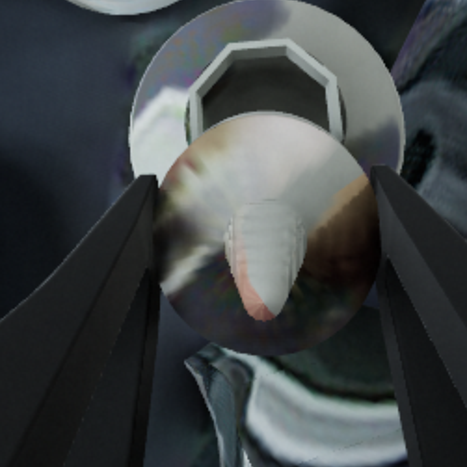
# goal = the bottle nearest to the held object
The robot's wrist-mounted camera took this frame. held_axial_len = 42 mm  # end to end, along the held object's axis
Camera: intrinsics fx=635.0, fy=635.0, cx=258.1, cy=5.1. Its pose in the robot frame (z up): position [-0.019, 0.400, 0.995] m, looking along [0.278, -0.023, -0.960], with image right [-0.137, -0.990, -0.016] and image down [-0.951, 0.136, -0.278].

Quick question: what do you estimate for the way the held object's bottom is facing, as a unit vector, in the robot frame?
[0.19, -0.03, -0.98]
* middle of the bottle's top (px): (265,113)
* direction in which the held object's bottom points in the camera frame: [0.02, 0.09, 1.00]

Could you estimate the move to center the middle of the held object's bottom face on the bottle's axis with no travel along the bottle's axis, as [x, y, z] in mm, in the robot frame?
[18.5, -2.4, 0.0]

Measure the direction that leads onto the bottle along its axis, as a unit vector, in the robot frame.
[0.00, 0.00, -1.00]

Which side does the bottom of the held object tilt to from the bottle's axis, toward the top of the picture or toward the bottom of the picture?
up

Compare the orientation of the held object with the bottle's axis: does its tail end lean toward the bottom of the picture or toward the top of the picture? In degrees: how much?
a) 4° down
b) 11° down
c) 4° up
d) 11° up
b
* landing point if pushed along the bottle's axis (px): (266,214)

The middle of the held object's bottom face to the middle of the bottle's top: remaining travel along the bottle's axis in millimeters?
Can't tell exactly when looking along the axis: about 1 to 14 mm. A look from the side would help.

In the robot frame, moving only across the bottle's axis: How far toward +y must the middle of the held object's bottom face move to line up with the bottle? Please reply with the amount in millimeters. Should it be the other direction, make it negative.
-2.4
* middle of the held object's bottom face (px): (266,215)
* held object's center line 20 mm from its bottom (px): (265,247)

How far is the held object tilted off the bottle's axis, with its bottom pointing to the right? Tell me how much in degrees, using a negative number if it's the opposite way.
0

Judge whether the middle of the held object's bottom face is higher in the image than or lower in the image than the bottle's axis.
lower
